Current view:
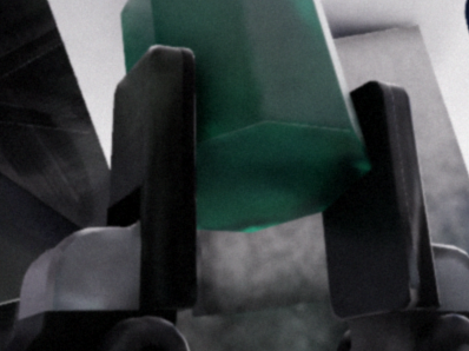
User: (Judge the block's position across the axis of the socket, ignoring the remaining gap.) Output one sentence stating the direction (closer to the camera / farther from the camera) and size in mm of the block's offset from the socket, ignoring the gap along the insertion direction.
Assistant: The block is 2.3 mm farther from the camera.

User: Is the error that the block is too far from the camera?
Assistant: Yes

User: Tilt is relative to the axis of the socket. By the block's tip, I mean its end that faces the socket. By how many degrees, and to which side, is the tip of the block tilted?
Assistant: 12° to the right

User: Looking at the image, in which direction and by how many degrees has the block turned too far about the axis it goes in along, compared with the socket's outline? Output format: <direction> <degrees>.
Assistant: counterclockwise 3

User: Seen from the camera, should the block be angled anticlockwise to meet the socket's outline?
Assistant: No

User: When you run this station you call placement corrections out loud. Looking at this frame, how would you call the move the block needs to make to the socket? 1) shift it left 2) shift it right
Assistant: 1
